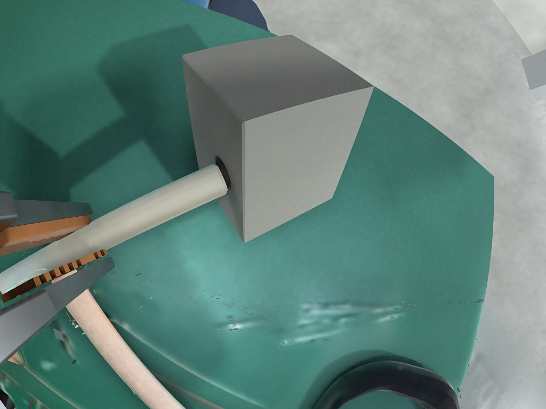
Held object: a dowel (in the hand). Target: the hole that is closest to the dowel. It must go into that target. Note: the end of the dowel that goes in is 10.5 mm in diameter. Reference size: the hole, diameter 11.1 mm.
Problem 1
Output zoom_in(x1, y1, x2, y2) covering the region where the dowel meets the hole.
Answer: zoom_in(100, 90, 270, 260)
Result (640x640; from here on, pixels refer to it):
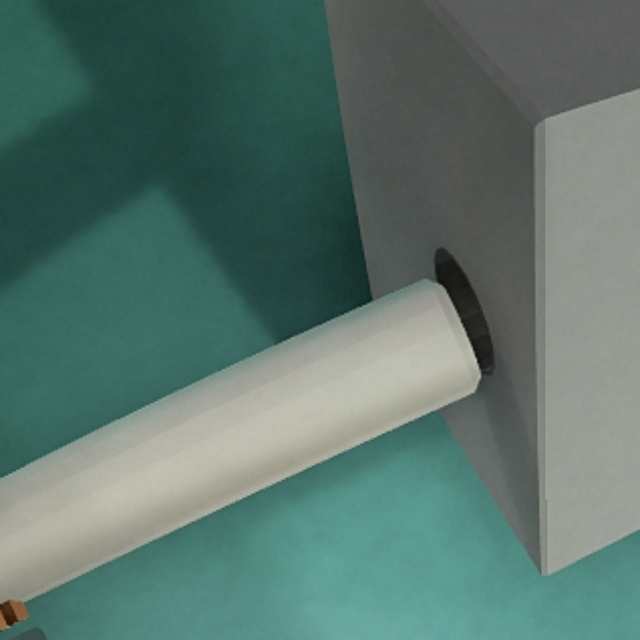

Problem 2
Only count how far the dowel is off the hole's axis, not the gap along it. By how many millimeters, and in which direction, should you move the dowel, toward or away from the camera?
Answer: 2.6 mm away from the camera

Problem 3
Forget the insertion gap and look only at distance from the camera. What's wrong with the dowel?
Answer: Too close to the camera.

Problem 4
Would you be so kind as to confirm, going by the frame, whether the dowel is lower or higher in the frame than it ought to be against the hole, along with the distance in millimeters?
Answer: Lower, 1.4 mm

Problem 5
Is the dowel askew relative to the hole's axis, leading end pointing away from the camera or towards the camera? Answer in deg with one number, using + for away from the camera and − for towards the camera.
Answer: -9

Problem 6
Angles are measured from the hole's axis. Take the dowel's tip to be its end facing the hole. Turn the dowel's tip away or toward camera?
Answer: away

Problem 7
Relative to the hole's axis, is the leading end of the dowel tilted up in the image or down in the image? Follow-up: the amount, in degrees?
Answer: Up, 1°
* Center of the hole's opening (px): [463, 312]
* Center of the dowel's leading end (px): [460, 330]
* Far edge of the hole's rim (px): [449, 318]
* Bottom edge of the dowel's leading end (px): [485, 387]
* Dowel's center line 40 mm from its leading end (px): [48, 522]
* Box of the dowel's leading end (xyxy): [435, 274, 485, 387]
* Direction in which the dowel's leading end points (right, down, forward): [0.89, -0.41, 0.21]
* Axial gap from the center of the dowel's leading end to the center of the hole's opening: 0.0015 m
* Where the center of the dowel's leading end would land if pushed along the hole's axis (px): [476, 324]
